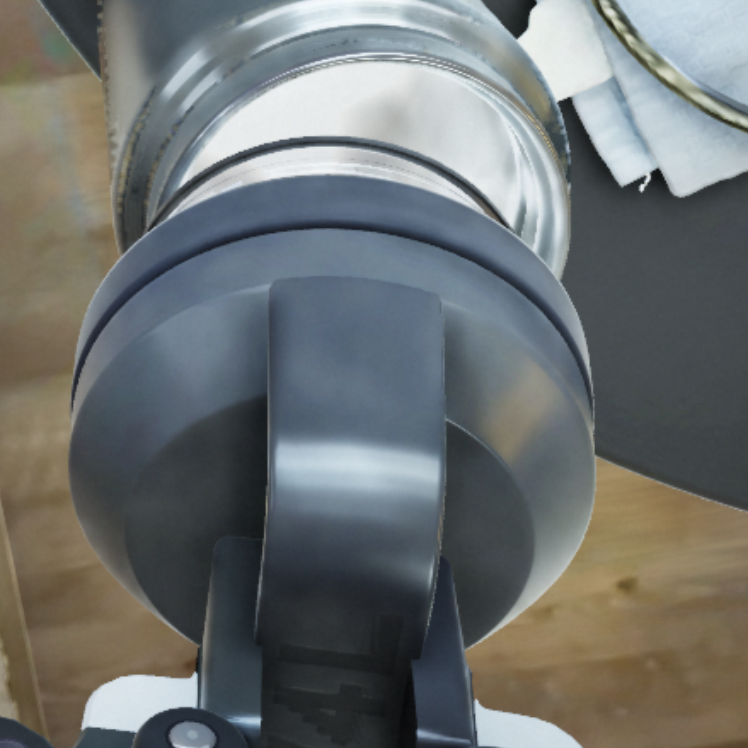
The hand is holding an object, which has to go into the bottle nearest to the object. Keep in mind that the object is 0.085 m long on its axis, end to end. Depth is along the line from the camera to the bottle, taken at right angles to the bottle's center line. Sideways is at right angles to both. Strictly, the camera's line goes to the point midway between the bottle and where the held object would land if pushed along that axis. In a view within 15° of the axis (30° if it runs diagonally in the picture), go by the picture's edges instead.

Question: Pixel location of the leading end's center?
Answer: [326, 303]
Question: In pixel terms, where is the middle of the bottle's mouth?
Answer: [361, 250]
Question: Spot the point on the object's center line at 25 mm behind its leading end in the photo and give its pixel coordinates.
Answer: [326, 399]
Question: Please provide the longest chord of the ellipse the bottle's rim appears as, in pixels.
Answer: 402
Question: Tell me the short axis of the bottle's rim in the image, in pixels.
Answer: 346
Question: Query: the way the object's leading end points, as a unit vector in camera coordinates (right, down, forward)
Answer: [0.12, -0.51, 0.85]
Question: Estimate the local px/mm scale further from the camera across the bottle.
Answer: 5.0
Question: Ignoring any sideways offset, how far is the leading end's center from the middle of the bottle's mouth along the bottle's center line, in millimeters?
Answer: 9.3 mm
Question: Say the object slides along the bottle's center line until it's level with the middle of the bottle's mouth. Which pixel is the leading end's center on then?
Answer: [316, 276]
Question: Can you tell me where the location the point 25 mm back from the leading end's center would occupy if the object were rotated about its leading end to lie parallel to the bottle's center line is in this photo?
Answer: [355, 384]
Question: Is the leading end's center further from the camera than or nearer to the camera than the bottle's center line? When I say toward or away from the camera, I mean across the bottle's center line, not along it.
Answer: further
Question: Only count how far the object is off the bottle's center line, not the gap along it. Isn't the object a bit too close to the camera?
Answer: No
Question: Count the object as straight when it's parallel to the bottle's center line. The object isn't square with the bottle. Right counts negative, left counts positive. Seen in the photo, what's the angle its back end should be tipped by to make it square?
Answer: -12°
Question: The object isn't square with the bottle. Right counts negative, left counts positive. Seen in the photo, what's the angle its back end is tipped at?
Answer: 12°
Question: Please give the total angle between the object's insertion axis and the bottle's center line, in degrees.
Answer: 12
